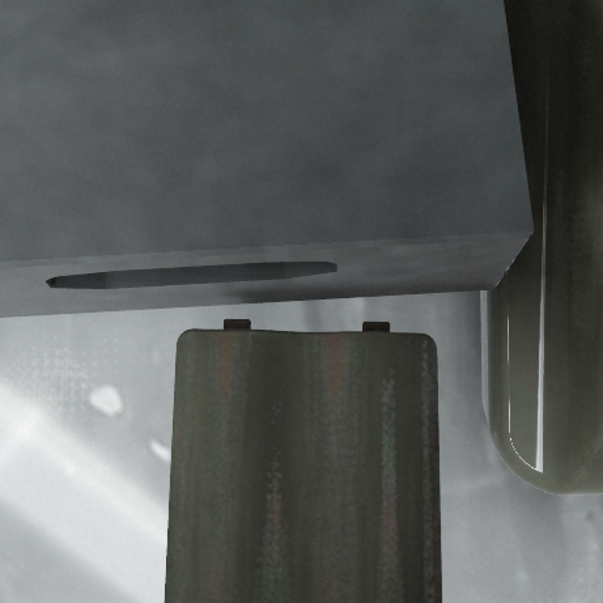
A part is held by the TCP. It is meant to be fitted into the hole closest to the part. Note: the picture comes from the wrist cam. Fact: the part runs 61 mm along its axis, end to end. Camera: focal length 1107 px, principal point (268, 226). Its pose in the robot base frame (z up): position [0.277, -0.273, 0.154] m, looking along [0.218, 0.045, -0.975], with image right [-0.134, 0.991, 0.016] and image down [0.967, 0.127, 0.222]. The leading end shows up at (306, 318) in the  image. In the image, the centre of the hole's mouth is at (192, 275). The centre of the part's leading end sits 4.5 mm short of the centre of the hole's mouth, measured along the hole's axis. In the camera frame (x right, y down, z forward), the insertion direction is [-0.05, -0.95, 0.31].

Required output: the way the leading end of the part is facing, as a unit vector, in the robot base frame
[-0.87, -0.09, -0.49]
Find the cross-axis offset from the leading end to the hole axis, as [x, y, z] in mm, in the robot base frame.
[1.3, -10.6, 1.1]
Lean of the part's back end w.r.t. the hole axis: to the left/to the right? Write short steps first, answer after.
Leading end at (306, 318)
20 mm back along its center line: (303, 536)
If it were straight, that would be at (320, 536)
The difference has a component of 16.8 px to the left
At about 11.12 px/mm, that's 16.8 / 11.12 = 1.5 mm
Its back end leans asin(1.5 / 20) = 4° that way, so its leading end points to the right
Final answer: Left
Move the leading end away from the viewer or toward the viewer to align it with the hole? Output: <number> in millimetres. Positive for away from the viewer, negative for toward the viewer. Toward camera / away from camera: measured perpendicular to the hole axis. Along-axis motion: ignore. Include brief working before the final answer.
Leading end at (306, 318), hole at (192, 275)
Gap along the axis ≈ 4.5 mm
Pushed straight in, it lands at (303, 273)
Its miss has a component of 3.2 px away from the viewer
Scale that way ≈ 2.77 px/mm
Offset = 3.2 / 2.77 = 1.2 mm
Final answer: -1.2
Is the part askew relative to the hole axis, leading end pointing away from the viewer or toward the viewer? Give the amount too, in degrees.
1° toward
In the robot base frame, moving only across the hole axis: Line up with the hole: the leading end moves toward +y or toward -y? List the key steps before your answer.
Move to the right ≈ -10.7 mm, along [-0.18, 0.98, -0.01]
Move away from the viewer ≈ -1.1 mm, along [0.50, 0.08, -0.86]
y: -10.7 × 0.98 + -1.1 × 0.08 = -10.6 mm
Final answer: -y
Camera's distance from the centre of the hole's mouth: 10.6 cm
